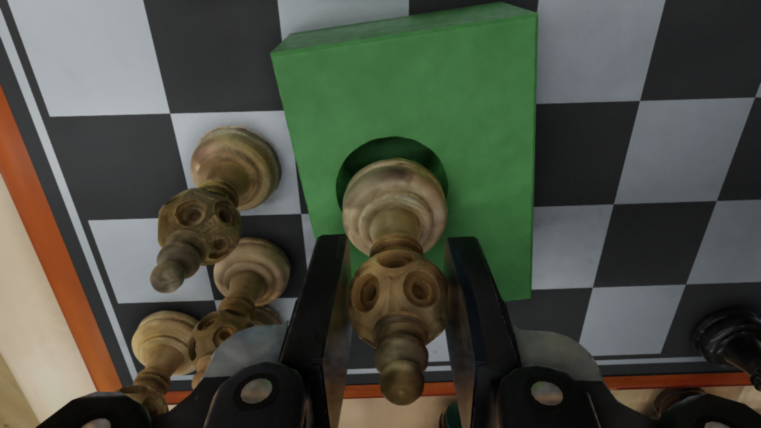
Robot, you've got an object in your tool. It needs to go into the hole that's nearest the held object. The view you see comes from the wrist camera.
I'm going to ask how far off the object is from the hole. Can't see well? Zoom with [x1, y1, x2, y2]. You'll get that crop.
[160, 58, 530, 428]
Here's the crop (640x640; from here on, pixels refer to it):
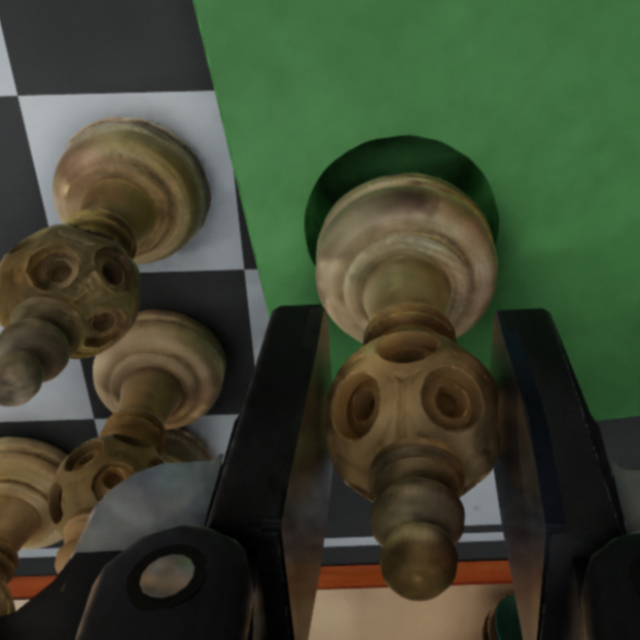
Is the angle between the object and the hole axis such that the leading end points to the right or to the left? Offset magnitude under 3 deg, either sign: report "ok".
ok
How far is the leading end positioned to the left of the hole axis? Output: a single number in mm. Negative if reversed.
-0.2
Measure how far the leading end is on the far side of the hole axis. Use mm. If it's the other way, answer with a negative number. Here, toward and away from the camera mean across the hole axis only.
3.9
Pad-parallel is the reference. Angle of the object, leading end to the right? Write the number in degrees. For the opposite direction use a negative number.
-1.3
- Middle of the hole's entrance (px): (401, 228)
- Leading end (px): (405, 250)
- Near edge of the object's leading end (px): (396, 168)
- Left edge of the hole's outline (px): (304, 240)
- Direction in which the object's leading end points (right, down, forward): [-0.01, -0.48, 0.88]
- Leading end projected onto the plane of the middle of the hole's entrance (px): (405, 249)
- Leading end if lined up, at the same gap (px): (401, 229)
